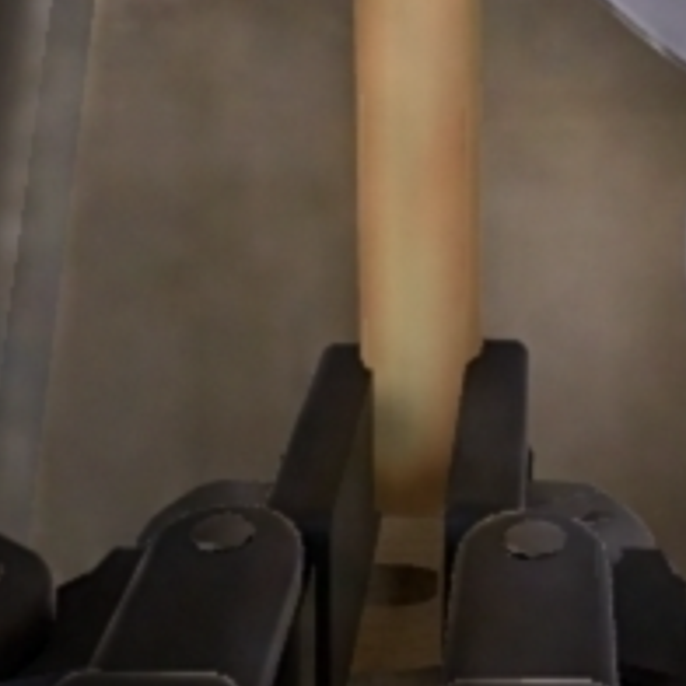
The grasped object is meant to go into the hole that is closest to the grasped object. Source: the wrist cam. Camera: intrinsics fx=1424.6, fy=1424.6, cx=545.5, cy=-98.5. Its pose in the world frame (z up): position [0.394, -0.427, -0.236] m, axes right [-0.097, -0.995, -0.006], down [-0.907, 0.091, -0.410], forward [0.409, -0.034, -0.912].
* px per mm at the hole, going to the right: 9.1
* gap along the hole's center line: 10.8 mm
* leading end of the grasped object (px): (422, 490)
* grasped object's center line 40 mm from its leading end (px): (428, 138)

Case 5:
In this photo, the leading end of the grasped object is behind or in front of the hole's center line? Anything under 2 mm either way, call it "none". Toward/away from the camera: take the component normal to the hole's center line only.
in front

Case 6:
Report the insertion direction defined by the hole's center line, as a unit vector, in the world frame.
[-0.94, 0.10, -0.33]

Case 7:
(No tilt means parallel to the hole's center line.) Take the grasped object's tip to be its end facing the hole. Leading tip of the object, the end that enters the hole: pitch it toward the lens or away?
Toward the lens

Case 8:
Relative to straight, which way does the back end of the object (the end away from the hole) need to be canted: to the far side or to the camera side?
Far side
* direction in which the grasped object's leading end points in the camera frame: [-0.03, 0.99, 0.15]
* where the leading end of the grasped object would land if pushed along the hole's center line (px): (421, 593)

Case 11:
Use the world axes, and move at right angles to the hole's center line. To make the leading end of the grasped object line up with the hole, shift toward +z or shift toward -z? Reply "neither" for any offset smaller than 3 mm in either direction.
neither

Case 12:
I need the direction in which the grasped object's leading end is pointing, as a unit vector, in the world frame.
[-0.83, 0.11, -0.54]
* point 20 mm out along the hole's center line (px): (376, 398)
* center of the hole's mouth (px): (374, 584)
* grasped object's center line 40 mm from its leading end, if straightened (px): (425, 122)
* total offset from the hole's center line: 6.0 mm
